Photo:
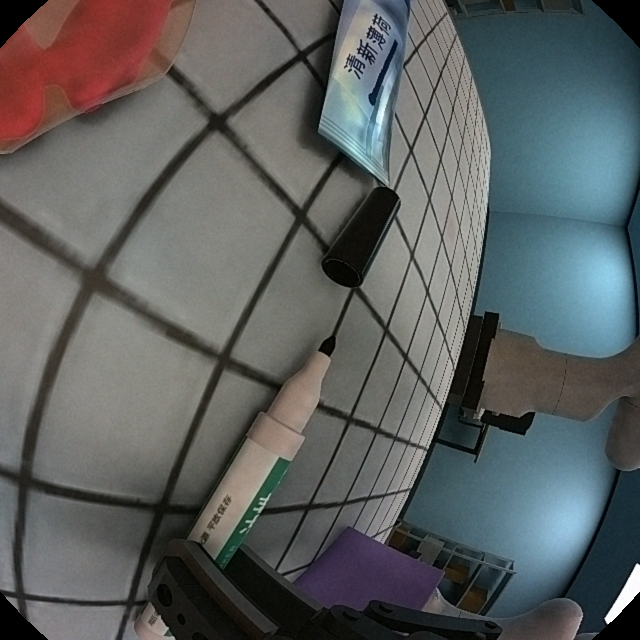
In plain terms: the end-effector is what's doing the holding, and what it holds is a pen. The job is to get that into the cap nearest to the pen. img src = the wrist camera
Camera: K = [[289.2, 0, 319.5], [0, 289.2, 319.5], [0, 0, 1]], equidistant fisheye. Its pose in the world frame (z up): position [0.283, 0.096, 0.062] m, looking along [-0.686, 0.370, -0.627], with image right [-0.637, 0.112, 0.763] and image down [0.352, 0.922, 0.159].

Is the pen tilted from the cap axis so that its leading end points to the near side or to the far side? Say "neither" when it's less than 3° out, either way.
neither
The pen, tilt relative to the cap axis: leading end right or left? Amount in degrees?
1° right
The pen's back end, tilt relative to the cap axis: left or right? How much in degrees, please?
1° left
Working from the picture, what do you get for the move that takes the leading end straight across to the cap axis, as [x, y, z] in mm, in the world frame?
[5.6, -8.3, -1.6]
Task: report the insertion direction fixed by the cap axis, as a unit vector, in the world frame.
[-0.83, -0.56, 0.00]
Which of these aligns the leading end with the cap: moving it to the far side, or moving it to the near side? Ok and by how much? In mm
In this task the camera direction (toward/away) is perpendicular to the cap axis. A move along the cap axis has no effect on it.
7 mm to the near side
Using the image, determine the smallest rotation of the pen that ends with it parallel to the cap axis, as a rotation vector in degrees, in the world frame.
[1, -1, 0]
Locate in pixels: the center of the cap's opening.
[341, 273]
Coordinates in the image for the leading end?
[333, 336]
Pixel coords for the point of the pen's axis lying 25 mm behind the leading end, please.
[293, 406]
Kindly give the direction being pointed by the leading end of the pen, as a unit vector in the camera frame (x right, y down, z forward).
[0.48, -0.80, 0.35]
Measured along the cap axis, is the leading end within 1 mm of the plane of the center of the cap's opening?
no
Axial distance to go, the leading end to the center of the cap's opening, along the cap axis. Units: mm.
18 mm
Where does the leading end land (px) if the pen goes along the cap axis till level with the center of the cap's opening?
[356, 293]
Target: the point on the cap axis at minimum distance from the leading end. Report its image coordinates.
[315, 317]
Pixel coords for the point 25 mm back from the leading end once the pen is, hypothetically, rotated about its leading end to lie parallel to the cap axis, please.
[294, 406]
